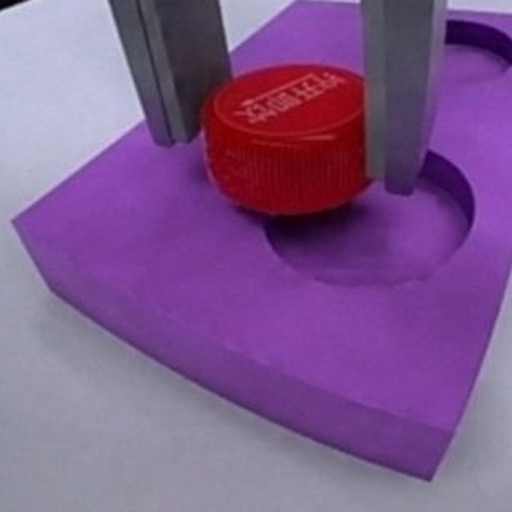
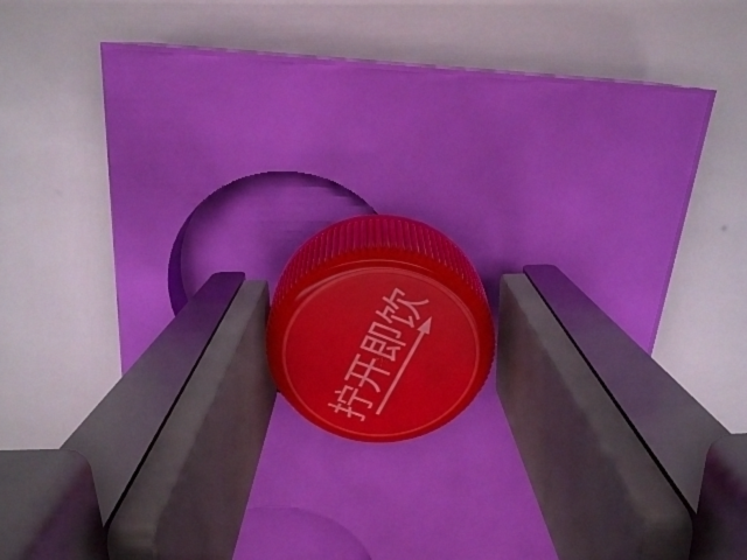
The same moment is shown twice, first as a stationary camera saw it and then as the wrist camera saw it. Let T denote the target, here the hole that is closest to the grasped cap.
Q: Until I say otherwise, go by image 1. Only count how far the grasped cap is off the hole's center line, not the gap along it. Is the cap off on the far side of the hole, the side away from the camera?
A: Yes
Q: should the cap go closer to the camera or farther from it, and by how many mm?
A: closer to the camera, 7 mm
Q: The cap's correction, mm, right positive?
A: 12 mm
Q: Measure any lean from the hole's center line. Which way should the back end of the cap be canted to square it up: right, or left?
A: It should be canted left.
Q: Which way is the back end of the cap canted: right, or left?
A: It's canted right.
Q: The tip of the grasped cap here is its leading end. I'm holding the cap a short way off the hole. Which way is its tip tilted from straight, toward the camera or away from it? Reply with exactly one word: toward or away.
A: toward
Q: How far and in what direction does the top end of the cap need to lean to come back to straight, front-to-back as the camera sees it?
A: 5° toward the camera
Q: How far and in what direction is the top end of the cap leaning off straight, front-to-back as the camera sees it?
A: 5° away from the camera
